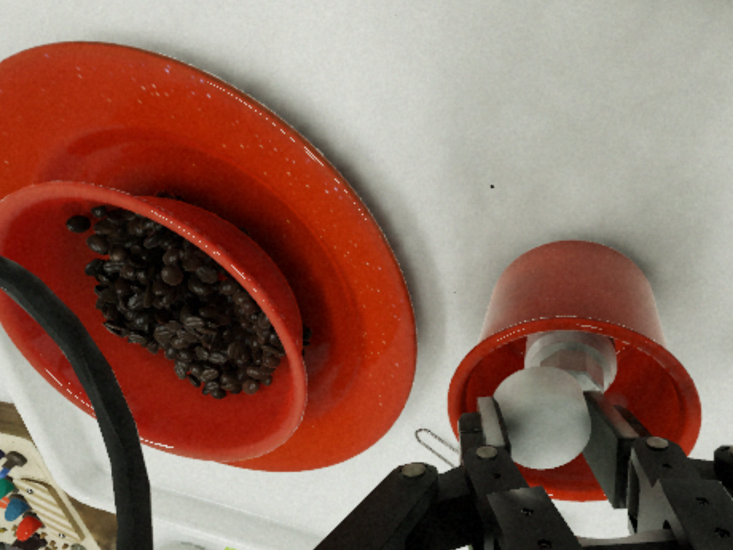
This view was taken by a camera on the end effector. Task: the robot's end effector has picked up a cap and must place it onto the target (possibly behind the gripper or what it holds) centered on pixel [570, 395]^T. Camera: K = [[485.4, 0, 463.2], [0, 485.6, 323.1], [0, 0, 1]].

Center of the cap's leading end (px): (537, 405)
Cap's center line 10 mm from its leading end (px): (542, 424)
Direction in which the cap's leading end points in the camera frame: [-0.06, -0.46, 0.88]
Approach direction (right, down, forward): [0.19, -0.56, 0.81]
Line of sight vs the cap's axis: 39°
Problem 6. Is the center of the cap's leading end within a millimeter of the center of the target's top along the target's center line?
No
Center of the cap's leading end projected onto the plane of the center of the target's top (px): (540, 369)
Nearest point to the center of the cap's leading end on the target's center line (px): (569, 433)
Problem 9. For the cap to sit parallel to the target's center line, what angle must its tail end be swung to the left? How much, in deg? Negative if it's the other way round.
+15
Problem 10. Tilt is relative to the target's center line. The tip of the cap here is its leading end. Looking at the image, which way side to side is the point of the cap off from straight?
Left
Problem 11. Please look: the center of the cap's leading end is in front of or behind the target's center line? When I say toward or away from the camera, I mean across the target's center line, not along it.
In front
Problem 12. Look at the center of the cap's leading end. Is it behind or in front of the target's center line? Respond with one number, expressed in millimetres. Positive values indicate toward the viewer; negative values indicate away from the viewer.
+12
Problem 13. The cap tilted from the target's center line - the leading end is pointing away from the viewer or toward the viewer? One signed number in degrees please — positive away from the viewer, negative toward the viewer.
+6
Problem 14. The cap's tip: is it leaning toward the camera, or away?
away
